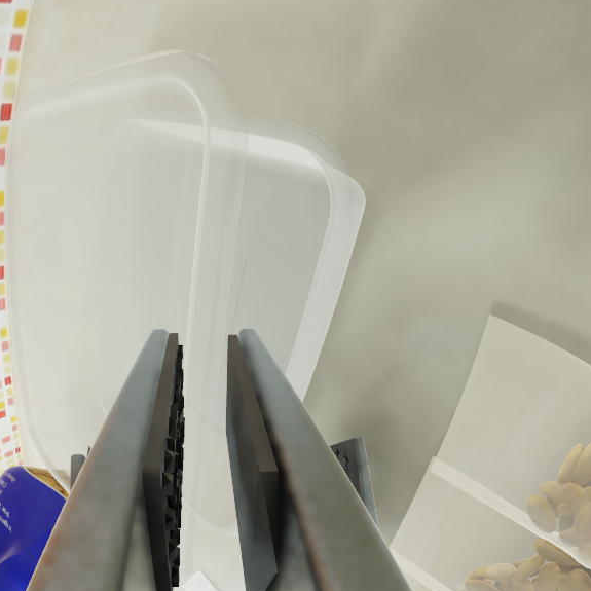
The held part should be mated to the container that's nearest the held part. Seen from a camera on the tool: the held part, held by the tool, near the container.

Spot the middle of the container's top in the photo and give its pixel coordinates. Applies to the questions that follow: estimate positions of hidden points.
[169, 337]

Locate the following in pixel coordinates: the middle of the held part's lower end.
[82, 341]

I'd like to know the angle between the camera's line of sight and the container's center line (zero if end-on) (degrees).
55 degrees

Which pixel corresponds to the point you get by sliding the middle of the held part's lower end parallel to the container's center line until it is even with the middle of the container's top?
[165, 316]

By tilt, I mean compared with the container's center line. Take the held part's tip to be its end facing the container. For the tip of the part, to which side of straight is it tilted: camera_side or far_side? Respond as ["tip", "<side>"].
["tip", "far_side"]

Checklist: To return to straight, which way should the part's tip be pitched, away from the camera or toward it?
The tip should be pitched 4° toward the camera.

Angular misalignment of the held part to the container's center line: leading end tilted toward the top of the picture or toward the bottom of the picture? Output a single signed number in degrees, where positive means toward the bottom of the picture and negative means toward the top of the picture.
1

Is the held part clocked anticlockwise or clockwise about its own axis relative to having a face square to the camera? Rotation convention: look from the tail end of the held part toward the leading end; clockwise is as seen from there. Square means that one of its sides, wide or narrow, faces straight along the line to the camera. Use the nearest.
Clockwise

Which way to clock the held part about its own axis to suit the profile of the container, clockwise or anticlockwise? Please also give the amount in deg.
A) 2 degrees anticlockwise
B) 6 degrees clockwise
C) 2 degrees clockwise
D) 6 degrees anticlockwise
B

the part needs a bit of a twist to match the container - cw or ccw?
cw

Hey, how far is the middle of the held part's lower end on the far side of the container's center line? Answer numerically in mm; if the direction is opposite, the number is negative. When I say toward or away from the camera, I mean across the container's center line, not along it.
-2.1

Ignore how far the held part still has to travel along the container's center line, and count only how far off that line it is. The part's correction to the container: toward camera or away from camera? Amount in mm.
Away from camera, 2.1 mm.
